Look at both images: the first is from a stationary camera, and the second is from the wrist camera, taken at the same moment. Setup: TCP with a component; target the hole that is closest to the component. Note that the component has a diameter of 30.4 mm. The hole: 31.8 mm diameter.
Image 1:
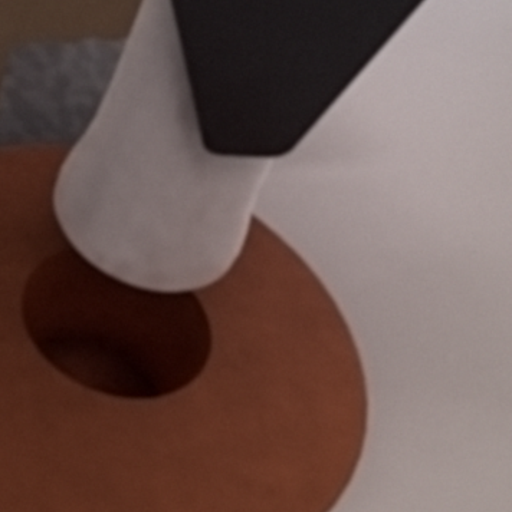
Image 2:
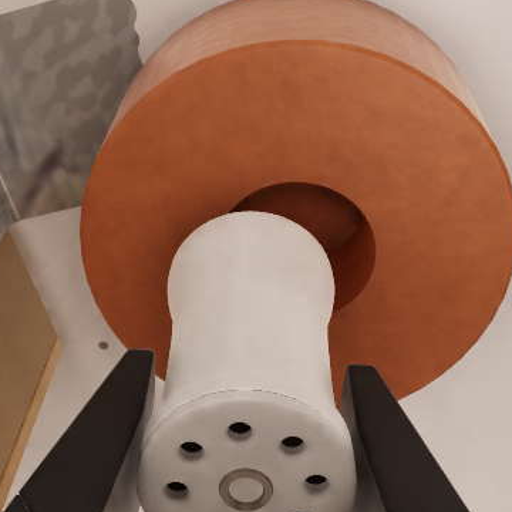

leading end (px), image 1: (144,222)
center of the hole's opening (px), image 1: (118,316)
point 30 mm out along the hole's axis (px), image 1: (176,178)
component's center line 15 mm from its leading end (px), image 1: (177,153)
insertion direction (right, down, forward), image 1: [-0.28, 0.72, 0.63]
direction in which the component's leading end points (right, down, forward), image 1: [-0.32, 0.70, 0.64]
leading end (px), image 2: (250,281)
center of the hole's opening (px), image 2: (295,254)
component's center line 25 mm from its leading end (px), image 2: (249,358)
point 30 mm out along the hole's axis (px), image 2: (295,342)
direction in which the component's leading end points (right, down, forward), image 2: [0.03, -0.47, 0.88]
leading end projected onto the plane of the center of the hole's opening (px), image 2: (253,245)
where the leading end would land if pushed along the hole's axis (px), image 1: (120,279)

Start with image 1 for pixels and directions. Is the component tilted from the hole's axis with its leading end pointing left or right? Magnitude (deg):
2 deg left

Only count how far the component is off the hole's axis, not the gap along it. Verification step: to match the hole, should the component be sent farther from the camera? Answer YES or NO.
NO

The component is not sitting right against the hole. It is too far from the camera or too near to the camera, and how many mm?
Too far from the camera, by 8.2 mm.

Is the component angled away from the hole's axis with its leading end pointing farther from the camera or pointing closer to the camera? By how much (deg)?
1 deg farther

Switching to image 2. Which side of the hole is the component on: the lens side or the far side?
the lens side
